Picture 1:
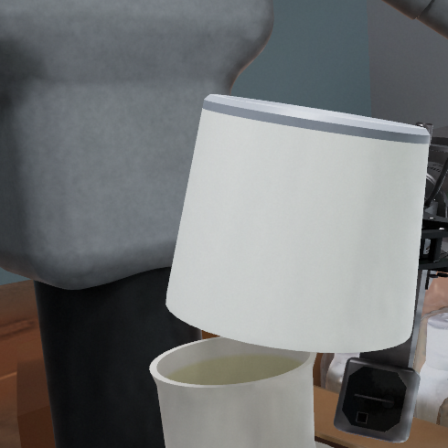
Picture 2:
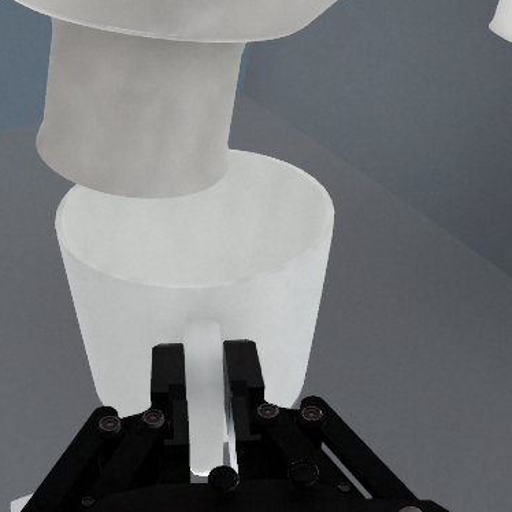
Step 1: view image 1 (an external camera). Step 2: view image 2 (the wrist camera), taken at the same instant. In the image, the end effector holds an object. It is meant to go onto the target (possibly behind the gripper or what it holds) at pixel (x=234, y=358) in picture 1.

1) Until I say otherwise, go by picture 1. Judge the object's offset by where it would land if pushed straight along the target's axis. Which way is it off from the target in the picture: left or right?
Right

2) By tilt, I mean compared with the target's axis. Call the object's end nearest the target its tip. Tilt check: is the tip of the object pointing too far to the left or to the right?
left

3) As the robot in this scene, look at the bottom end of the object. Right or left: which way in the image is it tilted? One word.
left
